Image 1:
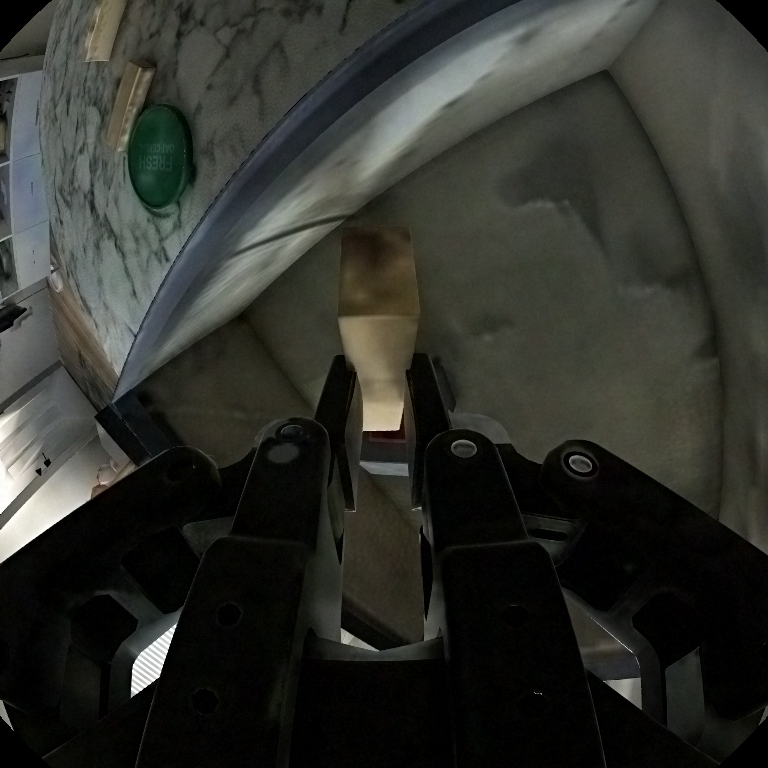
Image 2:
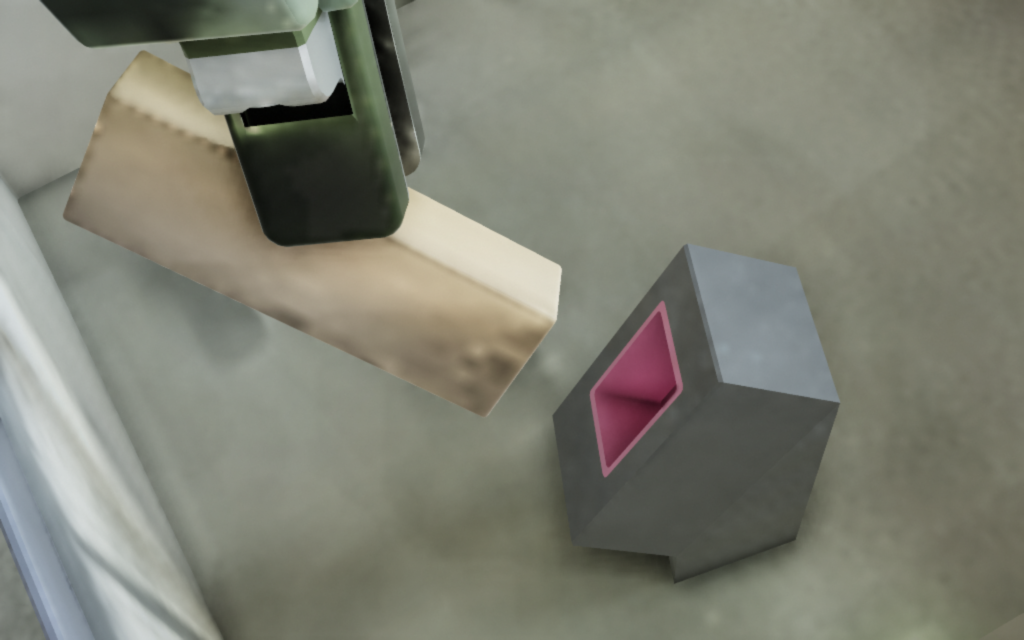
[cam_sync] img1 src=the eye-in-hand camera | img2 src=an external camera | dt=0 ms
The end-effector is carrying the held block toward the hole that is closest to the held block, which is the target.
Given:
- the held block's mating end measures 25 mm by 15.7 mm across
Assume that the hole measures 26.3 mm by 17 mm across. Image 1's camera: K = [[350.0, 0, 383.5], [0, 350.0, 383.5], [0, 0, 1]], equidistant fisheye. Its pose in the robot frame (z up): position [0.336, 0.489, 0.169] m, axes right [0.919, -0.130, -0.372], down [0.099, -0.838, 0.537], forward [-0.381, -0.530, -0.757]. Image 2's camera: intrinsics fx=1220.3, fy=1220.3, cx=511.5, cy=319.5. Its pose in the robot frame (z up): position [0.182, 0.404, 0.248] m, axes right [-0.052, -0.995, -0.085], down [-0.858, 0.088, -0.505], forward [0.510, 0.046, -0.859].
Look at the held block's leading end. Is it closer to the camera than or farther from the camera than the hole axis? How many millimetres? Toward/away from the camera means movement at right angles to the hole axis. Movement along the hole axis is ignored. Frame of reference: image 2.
closer, 4 mm
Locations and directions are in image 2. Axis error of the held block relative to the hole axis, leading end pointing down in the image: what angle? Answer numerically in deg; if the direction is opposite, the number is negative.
15
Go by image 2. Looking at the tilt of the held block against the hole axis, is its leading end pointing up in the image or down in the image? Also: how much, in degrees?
down, 15°
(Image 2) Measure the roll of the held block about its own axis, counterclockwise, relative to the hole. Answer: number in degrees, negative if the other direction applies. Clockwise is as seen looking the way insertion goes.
9
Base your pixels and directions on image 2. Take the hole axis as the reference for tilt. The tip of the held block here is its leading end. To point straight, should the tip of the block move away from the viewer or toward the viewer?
away
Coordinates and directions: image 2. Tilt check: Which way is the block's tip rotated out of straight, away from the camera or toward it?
The tip is rotated 8° toward the camera.
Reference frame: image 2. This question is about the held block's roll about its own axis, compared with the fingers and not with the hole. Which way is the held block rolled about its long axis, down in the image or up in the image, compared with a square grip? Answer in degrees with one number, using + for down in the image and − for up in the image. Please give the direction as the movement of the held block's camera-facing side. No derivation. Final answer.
-2
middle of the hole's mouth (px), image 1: (392,411)
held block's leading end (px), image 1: (378,400)
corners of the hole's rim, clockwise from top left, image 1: (379,386), (413,386), (407,439), (371,438)
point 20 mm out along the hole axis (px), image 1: (379,391)
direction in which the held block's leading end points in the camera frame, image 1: [0.01, 0.40, 0.92]
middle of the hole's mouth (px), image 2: (633,391)
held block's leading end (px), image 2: (524,343)
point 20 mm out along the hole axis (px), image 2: (530,374)
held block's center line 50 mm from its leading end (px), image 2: (248,209)
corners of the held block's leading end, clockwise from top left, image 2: (563,265), (559,319), (485,420), (494,364)
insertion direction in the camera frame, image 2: [0.91, 0.17, 0.37]
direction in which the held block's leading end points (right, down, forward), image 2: [0.88, 0.43, 0.23]
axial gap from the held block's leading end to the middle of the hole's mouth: 24 mm
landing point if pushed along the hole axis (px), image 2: (647,364)
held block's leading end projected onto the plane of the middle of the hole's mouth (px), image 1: (394,423)
